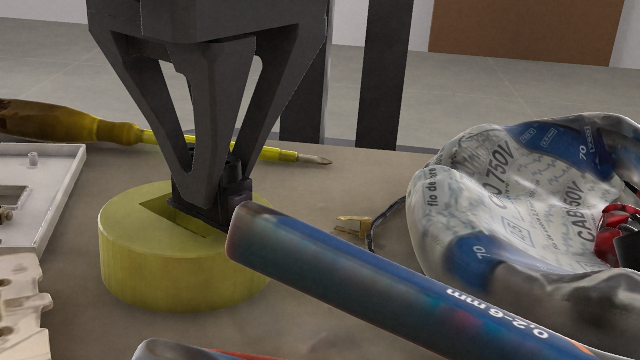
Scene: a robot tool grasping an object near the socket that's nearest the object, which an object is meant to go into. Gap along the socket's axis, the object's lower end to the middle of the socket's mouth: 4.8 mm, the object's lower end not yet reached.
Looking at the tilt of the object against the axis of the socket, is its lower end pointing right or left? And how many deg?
1 degree right

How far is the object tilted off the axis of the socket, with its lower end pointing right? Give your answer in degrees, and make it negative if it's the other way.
1

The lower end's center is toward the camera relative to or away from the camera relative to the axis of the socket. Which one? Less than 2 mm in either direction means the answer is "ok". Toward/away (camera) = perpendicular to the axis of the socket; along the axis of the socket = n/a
Toward

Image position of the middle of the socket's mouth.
(188, 212)

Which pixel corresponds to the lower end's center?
(214, 213)

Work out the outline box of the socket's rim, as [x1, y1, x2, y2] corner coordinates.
[136, 190, 242, 238]

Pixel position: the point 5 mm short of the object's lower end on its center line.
(214, 202)

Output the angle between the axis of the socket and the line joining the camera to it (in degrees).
64

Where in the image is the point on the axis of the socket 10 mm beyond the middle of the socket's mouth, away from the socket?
(188, 191)

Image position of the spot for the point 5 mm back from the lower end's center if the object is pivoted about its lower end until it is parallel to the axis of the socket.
(214, 202)

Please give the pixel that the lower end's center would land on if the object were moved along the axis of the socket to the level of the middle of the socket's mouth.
(214, 223)
